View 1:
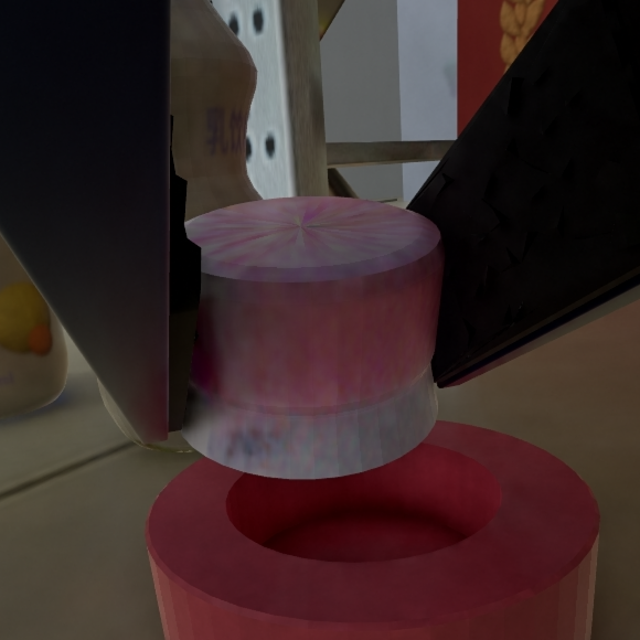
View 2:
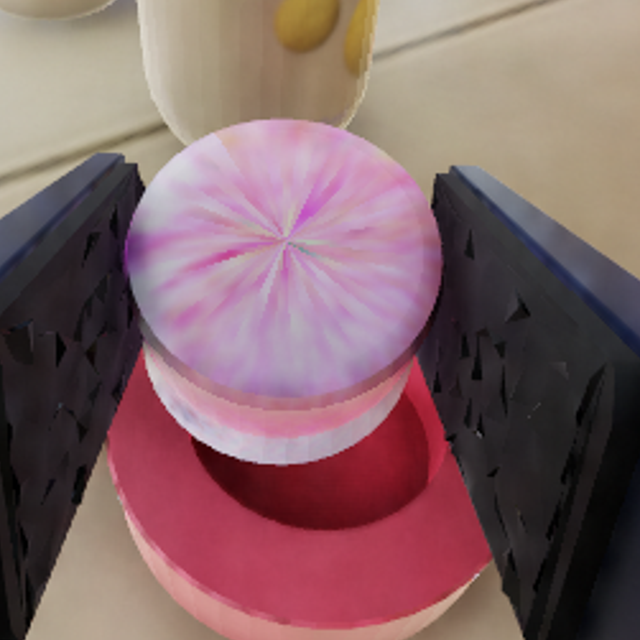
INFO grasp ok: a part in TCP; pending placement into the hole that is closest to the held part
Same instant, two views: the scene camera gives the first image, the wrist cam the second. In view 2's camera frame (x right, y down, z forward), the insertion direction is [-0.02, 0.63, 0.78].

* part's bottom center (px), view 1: [304, 397]
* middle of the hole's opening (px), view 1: [358, 488]
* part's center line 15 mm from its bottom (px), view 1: [302, 303]
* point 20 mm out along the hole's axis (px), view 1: [350, 363]
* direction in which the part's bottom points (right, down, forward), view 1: [0.05, 0.83, 0.55]
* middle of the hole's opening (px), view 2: [317, 398]
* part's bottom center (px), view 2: [278, 326]
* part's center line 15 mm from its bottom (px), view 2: [282, 281]
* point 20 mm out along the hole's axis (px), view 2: [329, 323]
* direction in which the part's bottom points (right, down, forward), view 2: [-0.01, 0.42, 0.91]
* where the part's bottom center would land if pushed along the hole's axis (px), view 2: [274, 383]
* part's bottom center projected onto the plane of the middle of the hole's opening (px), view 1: [312, 490]

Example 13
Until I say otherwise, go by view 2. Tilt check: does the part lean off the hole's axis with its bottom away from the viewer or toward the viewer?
away

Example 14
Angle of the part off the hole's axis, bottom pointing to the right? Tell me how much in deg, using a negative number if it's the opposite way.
-1

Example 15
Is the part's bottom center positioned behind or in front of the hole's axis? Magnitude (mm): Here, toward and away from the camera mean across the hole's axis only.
1.9 mm behind

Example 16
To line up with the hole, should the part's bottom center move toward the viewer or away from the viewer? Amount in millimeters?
1.9 mm toward

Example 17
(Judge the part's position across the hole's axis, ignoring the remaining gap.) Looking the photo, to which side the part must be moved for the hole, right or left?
Right

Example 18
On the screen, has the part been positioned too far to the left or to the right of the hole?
It has been positioned too far to the left.
